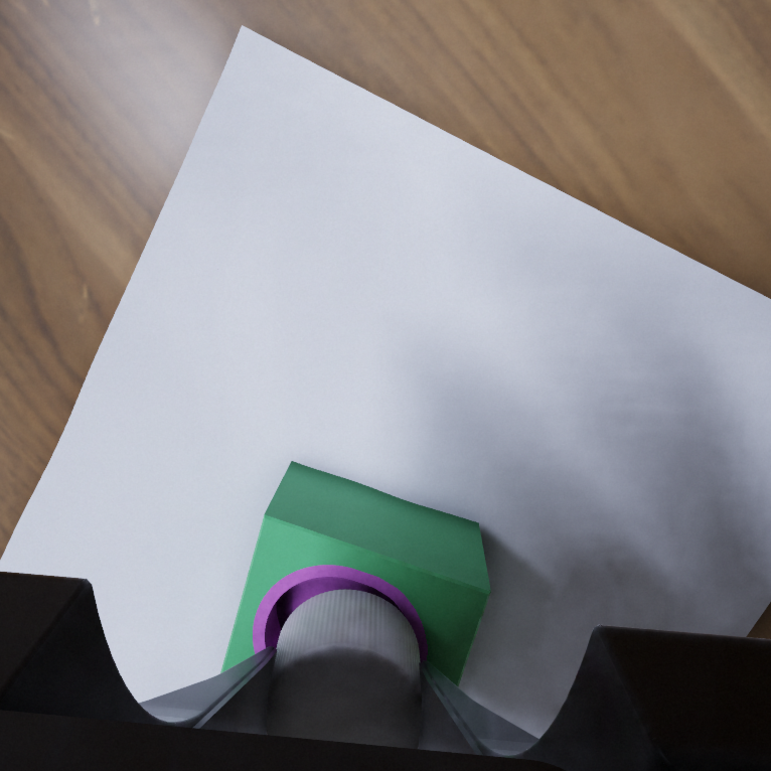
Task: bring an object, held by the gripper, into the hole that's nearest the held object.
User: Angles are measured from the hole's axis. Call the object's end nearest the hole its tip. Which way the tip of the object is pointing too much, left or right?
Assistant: It points too much to the left.

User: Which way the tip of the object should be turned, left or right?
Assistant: It should be turned to the right.

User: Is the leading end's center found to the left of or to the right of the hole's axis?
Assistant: right
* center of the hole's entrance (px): [338, 646]
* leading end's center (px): [350, 654]
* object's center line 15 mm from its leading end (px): [347, 710]
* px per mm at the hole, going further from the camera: 3.4
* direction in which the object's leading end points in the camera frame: [0.03, -0.11, 0.99]
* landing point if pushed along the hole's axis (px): [351, 649]
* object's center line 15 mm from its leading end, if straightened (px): [342, 709]
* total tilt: 5°
